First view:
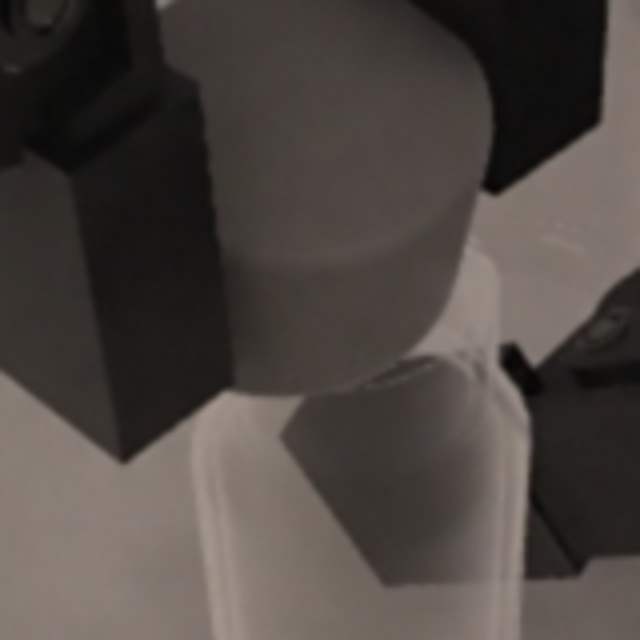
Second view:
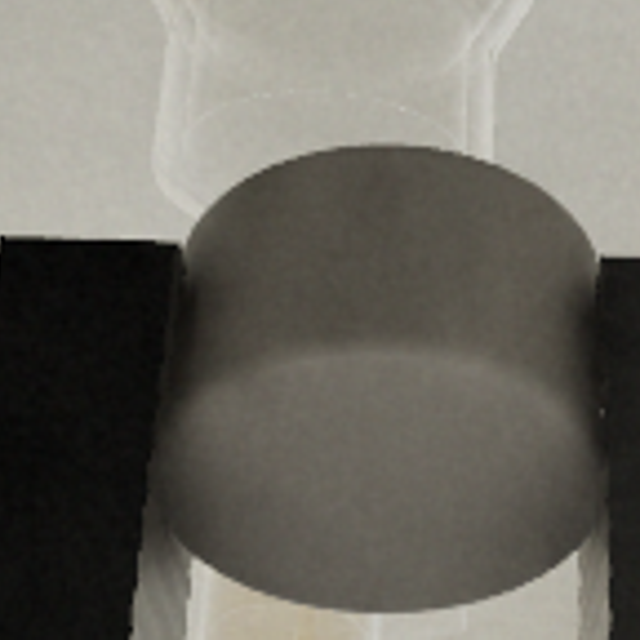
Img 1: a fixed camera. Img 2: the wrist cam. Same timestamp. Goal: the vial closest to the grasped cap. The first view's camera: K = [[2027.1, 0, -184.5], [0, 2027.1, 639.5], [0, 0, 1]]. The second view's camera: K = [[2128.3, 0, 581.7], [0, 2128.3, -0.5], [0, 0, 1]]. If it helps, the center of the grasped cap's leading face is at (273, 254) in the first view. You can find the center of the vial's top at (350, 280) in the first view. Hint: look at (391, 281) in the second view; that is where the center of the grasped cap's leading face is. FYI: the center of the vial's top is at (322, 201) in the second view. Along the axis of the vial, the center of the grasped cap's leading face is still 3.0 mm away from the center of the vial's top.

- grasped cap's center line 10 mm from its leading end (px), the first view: (291, 133)
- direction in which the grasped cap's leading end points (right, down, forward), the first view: [0.11, 0.47, 0.88]
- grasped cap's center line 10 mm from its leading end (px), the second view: (379, 455)
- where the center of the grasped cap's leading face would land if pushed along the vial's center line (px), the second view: (394, 227)
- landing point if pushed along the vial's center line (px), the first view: (277, 292)
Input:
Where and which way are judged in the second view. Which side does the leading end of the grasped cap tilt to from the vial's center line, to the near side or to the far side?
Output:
far side
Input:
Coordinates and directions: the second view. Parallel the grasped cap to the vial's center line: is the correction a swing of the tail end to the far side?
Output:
yes
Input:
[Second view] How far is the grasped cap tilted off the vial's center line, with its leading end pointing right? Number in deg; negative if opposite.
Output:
1
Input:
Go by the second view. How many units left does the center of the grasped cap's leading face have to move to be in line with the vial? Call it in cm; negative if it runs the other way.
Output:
0.35
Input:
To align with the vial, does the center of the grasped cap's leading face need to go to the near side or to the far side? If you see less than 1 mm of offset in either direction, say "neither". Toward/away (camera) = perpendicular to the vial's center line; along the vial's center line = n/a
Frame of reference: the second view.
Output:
near side
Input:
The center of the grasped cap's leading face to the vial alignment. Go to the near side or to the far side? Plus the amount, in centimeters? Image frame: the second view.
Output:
near side, 0.22 cm
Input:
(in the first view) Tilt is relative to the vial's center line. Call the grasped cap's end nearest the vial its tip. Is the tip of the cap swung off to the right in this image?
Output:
No.
